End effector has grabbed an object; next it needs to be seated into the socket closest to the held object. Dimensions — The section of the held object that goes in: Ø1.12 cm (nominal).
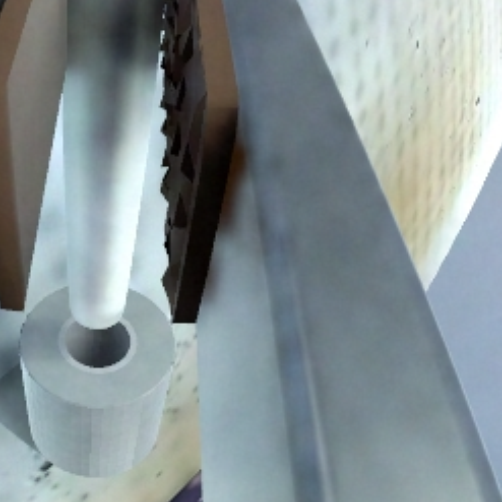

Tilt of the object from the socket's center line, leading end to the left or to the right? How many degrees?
0°
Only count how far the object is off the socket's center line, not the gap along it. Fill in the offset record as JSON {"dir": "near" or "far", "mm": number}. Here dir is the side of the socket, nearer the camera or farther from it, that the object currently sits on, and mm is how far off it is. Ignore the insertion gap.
{"dir": "near", "mm": 2.4}
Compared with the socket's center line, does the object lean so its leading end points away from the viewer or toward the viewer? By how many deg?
Away, 1°
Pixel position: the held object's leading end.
(96, 310)
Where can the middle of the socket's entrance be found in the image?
(97, 340)
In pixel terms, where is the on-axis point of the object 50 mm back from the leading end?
(107, 114)
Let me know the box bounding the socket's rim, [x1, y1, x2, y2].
[64, 314, 130, 367]
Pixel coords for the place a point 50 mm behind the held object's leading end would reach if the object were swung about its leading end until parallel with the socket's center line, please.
(105, 109)
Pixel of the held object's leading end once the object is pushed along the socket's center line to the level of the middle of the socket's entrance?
(95, 349)
